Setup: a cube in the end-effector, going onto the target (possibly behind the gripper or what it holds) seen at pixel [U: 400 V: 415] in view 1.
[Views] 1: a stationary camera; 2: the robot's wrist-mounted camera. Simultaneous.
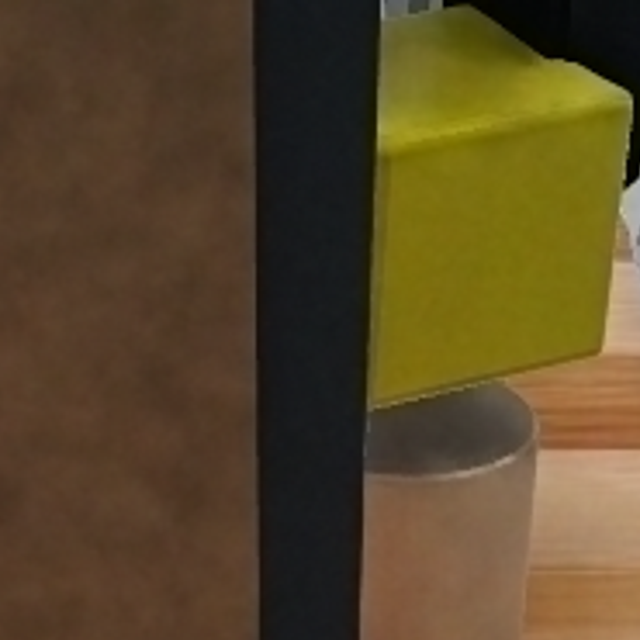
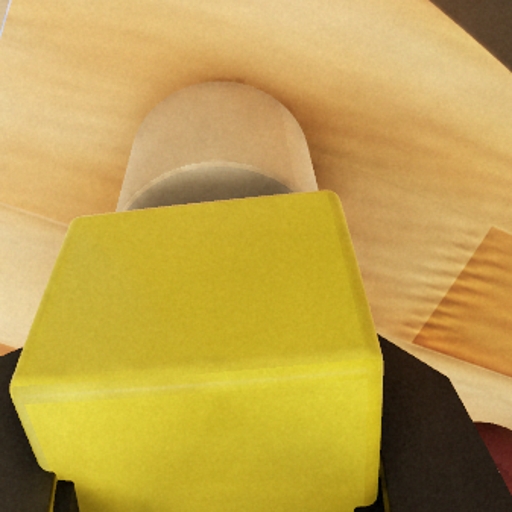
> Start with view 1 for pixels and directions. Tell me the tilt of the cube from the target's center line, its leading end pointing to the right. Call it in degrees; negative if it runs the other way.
-1
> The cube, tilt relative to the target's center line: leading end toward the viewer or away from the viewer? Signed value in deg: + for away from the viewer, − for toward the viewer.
1
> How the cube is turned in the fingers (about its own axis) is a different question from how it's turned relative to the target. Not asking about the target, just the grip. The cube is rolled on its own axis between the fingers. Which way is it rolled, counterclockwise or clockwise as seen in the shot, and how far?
Counterclockwise, 8°
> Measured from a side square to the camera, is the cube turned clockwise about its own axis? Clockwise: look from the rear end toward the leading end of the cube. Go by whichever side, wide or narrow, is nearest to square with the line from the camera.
no
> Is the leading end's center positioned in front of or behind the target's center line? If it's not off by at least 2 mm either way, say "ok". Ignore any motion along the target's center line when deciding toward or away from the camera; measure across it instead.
ok
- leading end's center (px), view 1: (405, 331)
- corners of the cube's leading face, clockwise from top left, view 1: (211, 303), (446, 253), (608, 360), (360, 418)
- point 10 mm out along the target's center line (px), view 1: (405, 327)
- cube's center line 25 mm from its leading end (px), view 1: (423, 102)
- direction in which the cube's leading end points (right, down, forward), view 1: [0.03, 0.85, 0.53]
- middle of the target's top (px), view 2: (219, 264)
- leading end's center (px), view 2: (218, 309)
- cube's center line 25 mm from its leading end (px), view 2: (213, 472)
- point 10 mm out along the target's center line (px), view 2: (218, 312)
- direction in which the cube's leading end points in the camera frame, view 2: [0.06, -0.56, 0.83]
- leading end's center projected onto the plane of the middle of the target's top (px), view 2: (219, 264)
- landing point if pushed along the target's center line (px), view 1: (400, 415)
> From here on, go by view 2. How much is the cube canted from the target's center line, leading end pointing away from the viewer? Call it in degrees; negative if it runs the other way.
1
